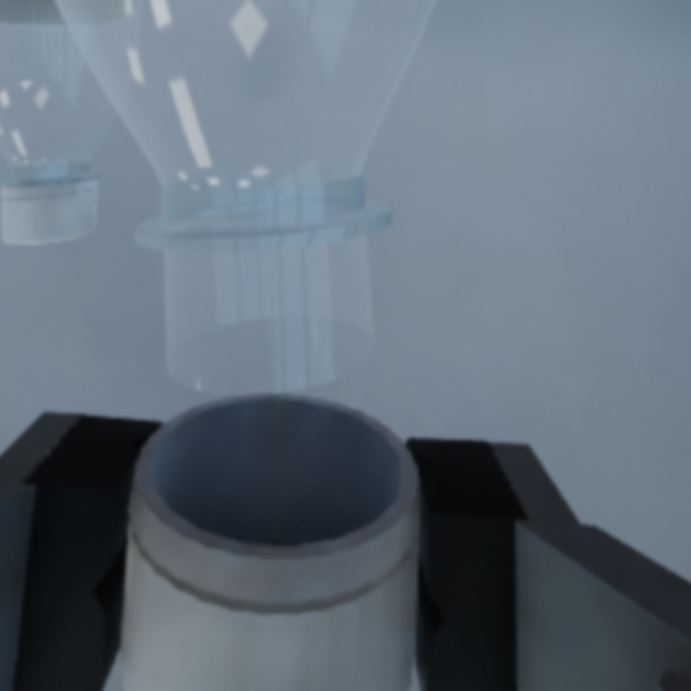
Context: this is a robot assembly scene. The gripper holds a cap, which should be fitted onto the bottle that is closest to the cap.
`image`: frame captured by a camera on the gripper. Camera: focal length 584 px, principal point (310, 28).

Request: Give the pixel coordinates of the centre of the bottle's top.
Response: (266, 230)

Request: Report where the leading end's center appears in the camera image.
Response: (278, 457)

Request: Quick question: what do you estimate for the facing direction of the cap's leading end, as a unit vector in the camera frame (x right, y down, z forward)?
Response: [0.05, -0.99, 0.16]

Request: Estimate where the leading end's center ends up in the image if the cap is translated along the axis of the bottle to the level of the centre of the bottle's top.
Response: (267, 241)

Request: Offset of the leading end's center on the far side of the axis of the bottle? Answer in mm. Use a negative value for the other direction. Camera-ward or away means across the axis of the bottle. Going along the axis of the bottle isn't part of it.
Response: -7.9

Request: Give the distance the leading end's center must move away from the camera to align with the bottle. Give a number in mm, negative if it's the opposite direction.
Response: 7.9

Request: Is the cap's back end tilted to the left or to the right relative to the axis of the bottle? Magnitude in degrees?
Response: Left, 6.6°

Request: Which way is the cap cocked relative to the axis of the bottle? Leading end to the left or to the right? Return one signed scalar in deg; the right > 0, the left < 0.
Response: 6.6
